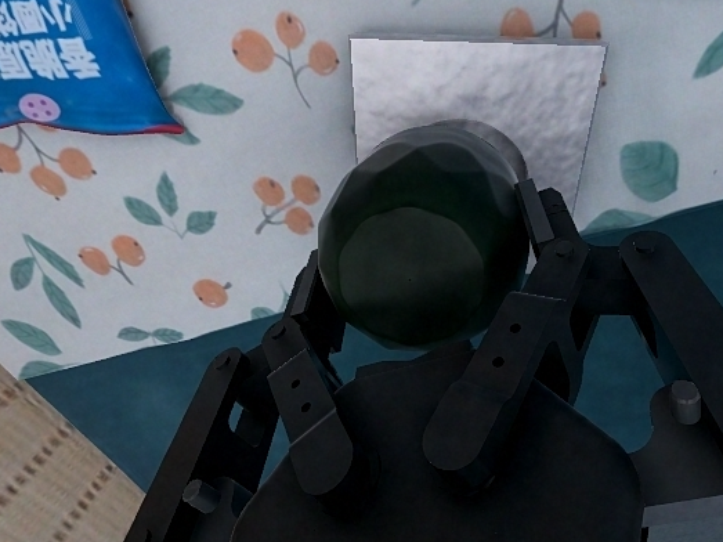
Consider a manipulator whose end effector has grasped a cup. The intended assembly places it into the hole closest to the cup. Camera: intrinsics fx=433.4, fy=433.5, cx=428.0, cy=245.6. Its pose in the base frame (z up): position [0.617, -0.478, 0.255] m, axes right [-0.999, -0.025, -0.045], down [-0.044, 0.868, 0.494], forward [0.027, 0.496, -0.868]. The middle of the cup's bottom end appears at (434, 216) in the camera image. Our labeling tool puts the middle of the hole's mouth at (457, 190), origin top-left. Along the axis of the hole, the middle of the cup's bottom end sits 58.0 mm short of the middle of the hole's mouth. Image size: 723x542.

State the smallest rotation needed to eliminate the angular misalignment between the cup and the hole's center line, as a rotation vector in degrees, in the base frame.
[-10, -5, 0]
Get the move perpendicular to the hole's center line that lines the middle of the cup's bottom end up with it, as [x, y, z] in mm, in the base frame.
[-11.5, 10.9, 0.0]
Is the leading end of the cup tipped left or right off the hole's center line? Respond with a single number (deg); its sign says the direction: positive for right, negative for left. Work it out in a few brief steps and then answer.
Leading end at (434, 216)
50 mm back along its center line: (418, 257)
If it were straight, that would be at (429, 279)
The difference has a component of 10.9 px left
At about 2.95 px/mm, that's 10.9 / 2.95 = 3.7 mm
Its rear end leans asin(3.7 / 50) = 4° that way, so its leading end points right
So: 4
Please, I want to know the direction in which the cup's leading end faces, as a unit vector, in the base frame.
[-0.08, 0.17, -0.98]
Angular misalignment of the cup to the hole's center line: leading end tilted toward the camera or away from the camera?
Away
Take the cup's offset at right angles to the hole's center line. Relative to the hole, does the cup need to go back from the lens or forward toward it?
Back from the lens, 11.2 mm.
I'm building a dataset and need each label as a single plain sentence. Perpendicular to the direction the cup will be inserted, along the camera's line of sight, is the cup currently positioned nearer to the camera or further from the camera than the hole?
It is positioned nearer to the camera.
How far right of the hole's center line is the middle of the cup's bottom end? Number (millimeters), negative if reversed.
-11.1
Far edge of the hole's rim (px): (455, 251)
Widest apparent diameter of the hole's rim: 141 px
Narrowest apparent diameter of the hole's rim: 131 px
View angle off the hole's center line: 22°
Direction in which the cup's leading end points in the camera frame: [0.12, -0.34, 0.93]
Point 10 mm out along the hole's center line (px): (457, 197)
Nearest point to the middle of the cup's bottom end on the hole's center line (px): (459, 239)
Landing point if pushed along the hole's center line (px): (438, 171)
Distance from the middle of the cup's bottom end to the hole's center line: 15.8 mm
